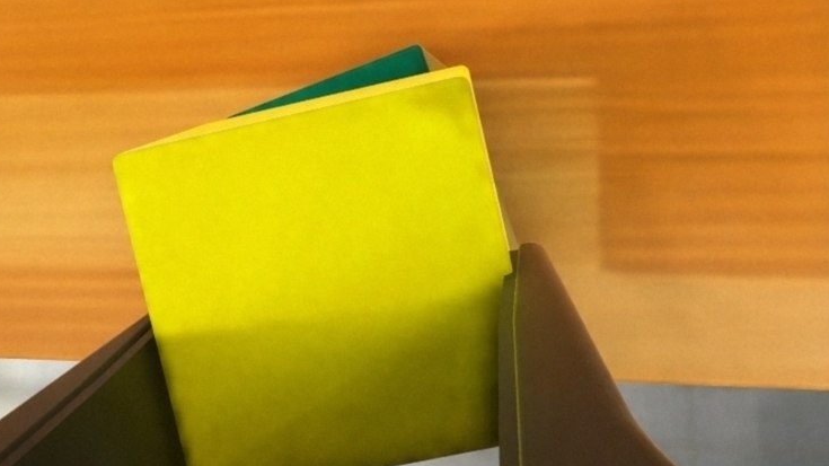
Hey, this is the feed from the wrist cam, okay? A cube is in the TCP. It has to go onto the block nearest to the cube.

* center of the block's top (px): (350, 182)
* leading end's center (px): (363, 228)
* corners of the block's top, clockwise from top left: (221, 115), (420, 40), (491, 256), (280, 325)
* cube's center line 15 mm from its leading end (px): (347, 259)
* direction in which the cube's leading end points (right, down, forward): [0.08, -0.06, 0.99]
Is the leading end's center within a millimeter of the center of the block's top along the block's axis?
no
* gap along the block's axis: 21.7 mm
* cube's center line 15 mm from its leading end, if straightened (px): (319, 227)
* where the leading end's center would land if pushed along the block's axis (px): (410, 228)
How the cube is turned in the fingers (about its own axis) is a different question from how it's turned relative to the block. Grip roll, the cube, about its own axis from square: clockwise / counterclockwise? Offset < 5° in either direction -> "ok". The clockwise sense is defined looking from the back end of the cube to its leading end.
ok
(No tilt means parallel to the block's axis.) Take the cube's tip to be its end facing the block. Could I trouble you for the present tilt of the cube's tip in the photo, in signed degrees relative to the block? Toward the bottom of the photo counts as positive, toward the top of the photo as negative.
-10.1°
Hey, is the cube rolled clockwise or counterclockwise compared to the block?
clockwise
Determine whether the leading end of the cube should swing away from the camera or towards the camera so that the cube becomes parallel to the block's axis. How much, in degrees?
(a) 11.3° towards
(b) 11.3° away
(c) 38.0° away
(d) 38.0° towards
a
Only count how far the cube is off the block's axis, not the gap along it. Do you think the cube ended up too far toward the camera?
Yes
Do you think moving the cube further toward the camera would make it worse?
Yes
